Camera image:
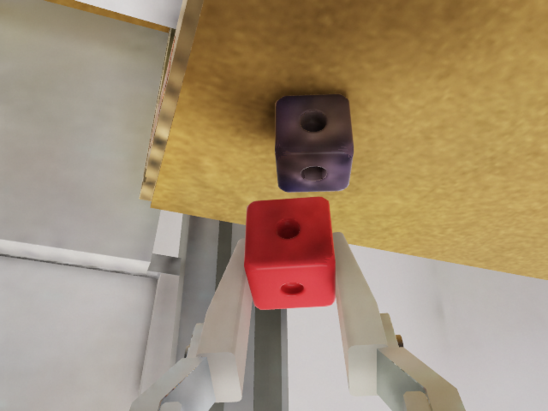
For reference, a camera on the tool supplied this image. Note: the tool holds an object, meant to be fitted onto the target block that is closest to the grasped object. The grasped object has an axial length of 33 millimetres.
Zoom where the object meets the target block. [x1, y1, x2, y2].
[180, 130, 410, 360]
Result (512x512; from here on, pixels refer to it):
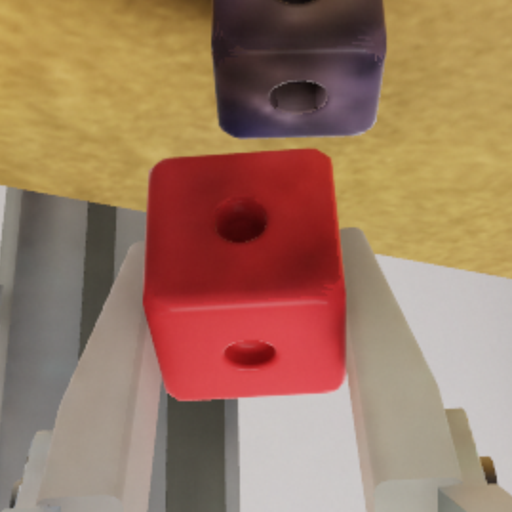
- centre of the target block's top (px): (298, 99)
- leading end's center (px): (245, 203)
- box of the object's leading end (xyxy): [149, 141, 331, 258]
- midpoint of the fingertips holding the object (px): (249, 274)
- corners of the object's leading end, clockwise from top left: (149, 153), (328, 141), (331, 248), (171, 258)
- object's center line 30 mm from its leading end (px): (249, 339)
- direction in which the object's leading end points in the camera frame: [0.00, -0.76, 0.65]
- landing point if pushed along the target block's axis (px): (243, 95)
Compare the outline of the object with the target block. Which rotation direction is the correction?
Clockwise
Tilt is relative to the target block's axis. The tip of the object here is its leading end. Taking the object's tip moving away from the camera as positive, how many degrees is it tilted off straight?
10°
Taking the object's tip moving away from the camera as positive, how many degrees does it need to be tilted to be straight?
-10°
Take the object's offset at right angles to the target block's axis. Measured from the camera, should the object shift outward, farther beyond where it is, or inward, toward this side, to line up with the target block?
Outward
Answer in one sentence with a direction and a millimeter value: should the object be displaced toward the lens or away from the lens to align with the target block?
It should be displaced 2.0 mm away from the lens.
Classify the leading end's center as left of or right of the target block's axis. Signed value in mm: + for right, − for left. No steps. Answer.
-11.3
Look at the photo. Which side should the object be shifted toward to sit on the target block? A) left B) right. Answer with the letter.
B
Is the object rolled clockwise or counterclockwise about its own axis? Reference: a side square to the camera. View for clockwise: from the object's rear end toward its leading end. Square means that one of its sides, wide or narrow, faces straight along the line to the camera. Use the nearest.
counterclockwise
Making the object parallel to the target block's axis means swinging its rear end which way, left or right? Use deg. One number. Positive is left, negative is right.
1
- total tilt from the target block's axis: 10 deg
